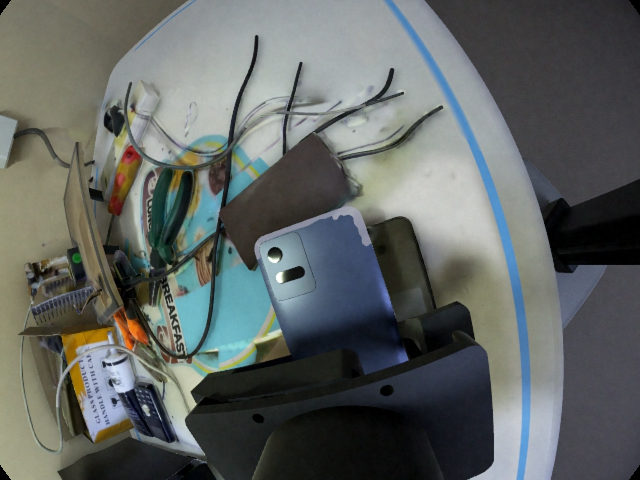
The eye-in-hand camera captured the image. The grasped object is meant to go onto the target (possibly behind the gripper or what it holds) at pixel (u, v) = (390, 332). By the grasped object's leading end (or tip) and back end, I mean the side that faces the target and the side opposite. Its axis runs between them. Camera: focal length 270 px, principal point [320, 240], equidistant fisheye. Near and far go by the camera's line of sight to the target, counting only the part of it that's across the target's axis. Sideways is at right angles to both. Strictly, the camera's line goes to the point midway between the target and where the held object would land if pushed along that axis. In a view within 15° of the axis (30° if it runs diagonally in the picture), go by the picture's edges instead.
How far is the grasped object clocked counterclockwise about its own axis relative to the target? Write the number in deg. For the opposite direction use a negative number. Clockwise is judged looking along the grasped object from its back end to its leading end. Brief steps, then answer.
Across its leading end, its midline runs from [292, 357] to [398, 325]
Matched to the target, that would run from [291, 355] to [398, 327]
So it's rolled about 2° counterclockwise
=> 2
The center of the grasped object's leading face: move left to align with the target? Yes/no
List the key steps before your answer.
Leading end at [344, 343], target at [390, 332]
Gap along the axis ≈ 40.0 mm
Pushed straight on, it lands at [356, 328]
Its miss has a component of 32.1 px left
Scale that way ≈ 1.28 px/mm
Offset = 32.1 / 1.28 = 25.1 mm
=> No
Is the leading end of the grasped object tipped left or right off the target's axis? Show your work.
Leading end at [344, 343]
10 mm back along its center line: [343, 348]
If it were straight, that would be at [340, 347]
The difference has a component of 3.3 px right
At about 1.64 px/mm, that's 3.3 / 1.64 = 2.0 mm
Its back end leans asin(2.0 / 10) = 12° that way, so its leading end points left
=> Left
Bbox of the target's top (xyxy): [313, 211, 459, 429]
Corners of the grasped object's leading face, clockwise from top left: [253, 245], [358, 207], [424, 418], [329, 443]
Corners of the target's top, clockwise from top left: [313, 243], [408, 211], [459, 410], [366, 429]
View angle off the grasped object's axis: 20°
